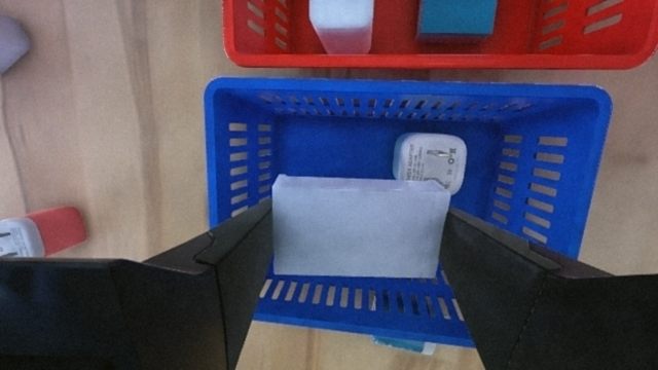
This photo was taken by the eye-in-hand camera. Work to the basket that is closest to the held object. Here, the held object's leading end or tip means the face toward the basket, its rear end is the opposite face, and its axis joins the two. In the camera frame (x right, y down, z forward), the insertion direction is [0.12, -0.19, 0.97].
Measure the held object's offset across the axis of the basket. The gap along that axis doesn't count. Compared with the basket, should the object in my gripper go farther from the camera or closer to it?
It should go farther from the camera.
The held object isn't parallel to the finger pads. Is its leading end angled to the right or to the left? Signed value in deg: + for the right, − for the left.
-1
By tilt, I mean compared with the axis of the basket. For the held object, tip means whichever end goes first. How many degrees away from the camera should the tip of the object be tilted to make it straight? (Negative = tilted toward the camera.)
8°
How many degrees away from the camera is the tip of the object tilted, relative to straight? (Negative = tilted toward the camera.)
-8°
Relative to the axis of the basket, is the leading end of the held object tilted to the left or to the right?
Left
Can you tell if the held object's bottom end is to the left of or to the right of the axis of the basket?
Left
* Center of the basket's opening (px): (381, 220)
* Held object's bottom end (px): (354, 217)
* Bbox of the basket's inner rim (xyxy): [211, 87, 603, 349]
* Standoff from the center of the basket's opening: 7.3 mm
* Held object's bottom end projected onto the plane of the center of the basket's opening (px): (355, 212)
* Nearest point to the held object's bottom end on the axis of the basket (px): (382, 226)
